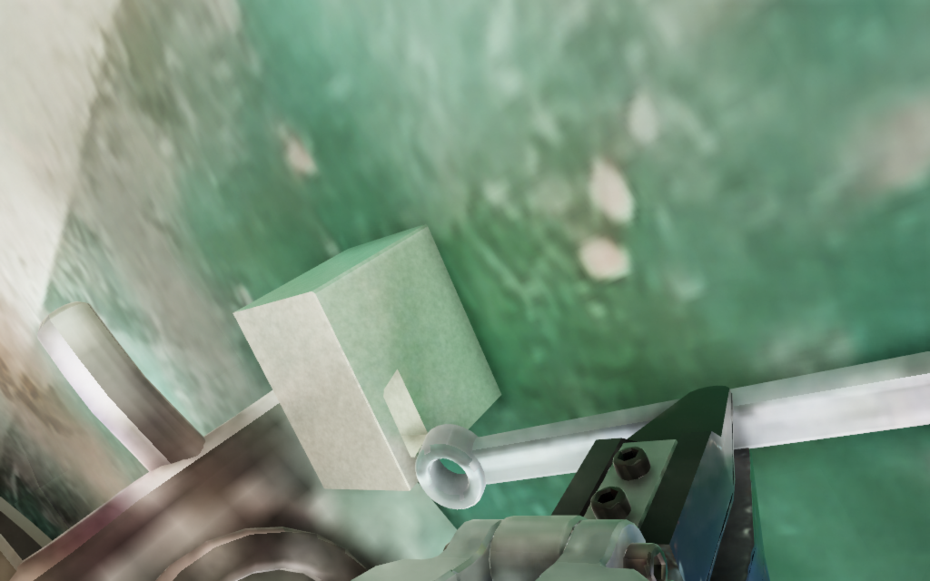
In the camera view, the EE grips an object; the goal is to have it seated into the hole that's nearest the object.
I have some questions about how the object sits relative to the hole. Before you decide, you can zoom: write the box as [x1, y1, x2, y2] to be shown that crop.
[310, 211, 680, 581]
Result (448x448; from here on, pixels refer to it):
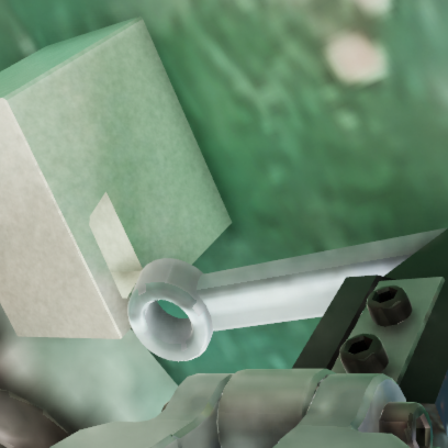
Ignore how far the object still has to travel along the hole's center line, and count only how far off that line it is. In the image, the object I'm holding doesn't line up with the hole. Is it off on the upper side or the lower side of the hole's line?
lower
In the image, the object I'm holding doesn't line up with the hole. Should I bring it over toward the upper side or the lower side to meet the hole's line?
upper
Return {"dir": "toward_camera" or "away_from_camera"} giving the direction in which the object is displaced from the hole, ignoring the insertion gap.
{"dir": "away_from_camera"}
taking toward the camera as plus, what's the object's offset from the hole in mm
-3.5 mm
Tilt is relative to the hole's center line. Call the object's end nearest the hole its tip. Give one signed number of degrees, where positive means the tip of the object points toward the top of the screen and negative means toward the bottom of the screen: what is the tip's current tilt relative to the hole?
-7
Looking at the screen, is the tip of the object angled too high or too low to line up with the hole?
Too low
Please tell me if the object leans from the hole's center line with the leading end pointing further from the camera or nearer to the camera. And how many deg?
Nearer, 11°
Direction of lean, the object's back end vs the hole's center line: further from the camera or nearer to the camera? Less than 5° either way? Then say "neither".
Further
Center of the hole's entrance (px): [114, 246]
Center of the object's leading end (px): [135, 318]
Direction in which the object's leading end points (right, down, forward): [-0.85, 0.25, 0.47]
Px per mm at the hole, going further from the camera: 3.5
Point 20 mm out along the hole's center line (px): [185, 240]
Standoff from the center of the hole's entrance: 2.1 mm
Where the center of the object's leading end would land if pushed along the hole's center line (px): [128, 318]
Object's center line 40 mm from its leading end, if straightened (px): [295, 319]
